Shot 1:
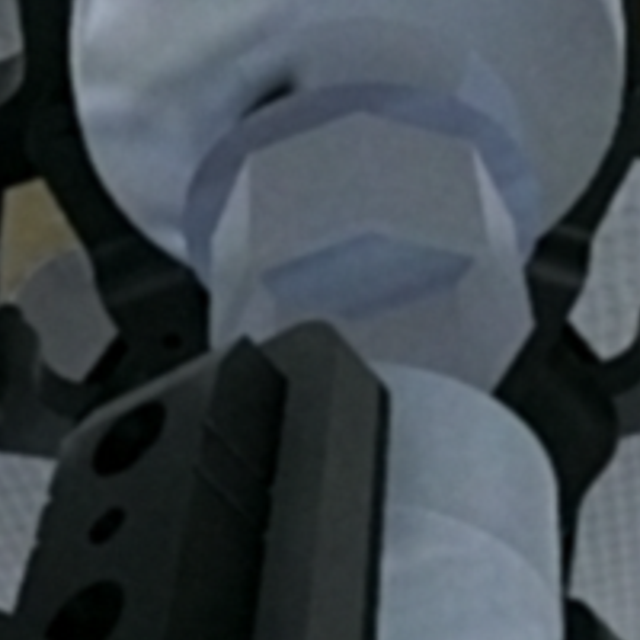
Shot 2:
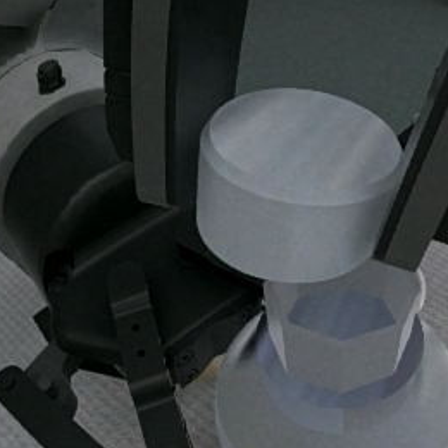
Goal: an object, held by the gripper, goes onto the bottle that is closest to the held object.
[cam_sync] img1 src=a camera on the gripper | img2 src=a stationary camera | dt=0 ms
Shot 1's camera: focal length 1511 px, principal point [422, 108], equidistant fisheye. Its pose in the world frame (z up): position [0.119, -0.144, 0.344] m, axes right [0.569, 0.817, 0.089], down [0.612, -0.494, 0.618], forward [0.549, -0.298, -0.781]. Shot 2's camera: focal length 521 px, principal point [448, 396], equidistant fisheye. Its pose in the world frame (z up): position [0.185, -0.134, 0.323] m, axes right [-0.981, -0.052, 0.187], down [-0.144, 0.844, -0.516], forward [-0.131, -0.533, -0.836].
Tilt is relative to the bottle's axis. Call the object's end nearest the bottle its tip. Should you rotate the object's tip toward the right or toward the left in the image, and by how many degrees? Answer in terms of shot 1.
Toward the left, 7°
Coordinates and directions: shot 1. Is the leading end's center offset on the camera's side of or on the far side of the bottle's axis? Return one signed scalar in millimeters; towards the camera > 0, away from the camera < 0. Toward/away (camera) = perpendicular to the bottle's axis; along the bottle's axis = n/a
-14.0
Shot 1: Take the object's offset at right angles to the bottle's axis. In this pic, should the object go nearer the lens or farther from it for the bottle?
Nearer
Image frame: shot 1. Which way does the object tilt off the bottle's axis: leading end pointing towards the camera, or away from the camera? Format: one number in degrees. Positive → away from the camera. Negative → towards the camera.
8
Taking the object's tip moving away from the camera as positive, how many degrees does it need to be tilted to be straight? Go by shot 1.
-8°
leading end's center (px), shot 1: [370, 500]
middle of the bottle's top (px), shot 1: [372, 339]
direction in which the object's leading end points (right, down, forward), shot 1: [0.03, -0.52, 0.86]
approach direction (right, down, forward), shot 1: [-0.09, -0.62, 0.78]
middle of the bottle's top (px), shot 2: [342, 283]
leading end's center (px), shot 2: [289, 215]
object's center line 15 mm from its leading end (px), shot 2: [304, 141]
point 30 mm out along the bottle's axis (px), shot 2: [353, 121]
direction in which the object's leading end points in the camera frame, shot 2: [-0.35, 0.50, 0.79]
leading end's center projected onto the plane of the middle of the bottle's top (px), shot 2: [290, 240]
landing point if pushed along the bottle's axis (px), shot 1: [366, 448]
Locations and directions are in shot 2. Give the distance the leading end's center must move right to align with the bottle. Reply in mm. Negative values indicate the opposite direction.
8.8
